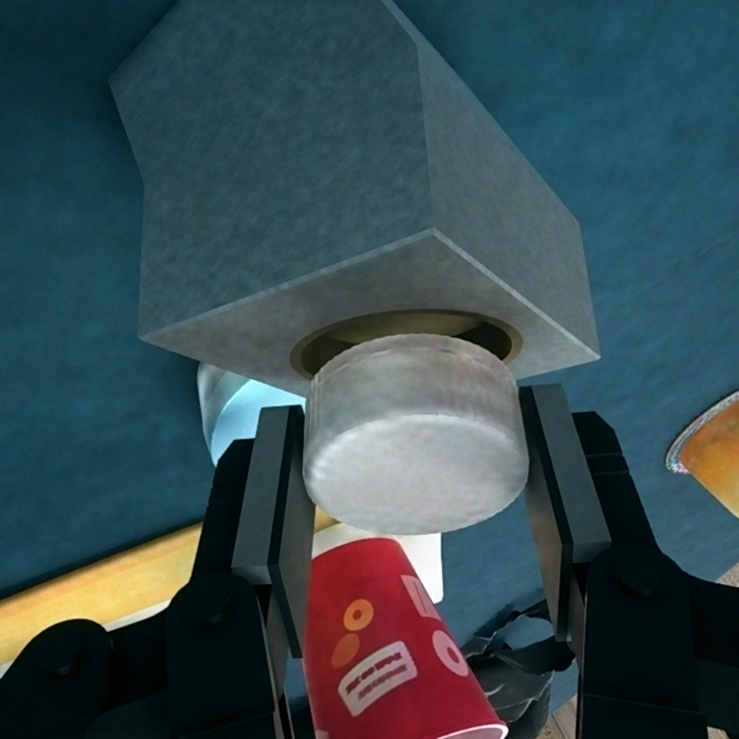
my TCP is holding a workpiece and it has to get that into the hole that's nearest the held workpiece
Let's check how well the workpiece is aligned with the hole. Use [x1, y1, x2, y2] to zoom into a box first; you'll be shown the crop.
[200, 200, 640, 640]
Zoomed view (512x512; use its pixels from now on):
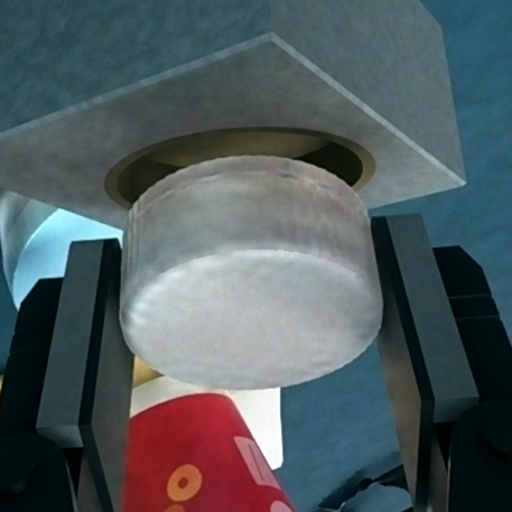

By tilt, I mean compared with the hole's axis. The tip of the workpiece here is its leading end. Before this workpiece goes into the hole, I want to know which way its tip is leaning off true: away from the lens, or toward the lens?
Away from the lens

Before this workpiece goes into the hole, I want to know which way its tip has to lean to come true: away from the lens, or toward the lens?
Toward the lens

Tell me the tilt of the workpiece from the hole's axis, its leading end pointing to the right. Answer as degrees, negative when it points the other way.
0.4

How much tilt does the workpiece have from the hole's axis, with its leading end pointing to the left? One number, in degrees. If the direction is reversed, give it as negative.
-0.4

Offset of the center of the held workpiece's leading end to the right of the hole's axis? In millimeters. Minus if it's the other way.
0.3

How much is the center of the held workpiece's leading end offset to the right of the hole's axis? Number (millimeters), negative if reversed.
0.3

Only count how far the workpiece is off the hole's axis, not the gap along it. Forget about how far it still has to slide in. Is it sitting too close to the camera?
Yes

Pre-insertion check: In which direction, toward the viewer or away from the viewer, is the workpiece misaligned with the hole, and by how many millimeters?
Toward the viewer, 2.3 mm

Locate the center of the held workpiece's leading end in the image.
[245, 237]

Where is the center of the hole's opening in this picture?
[239, 181]

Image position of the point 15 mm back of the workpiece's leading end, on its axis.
[251, 318]

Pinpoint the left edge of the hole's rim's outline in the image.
[117, 191]

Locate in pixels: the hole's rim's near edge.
[235, 133]

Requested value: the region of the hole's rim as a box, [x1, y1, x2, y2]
[116, 132, 363, 220]

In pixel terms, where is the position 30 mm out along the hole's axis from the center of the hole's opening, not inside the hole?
[253, 365]

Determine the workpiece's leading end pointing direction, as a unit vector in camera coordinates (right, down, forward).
[-0.02, -0.77, 0.64]

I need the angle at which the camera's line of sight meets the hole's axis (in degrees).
69.6 deg
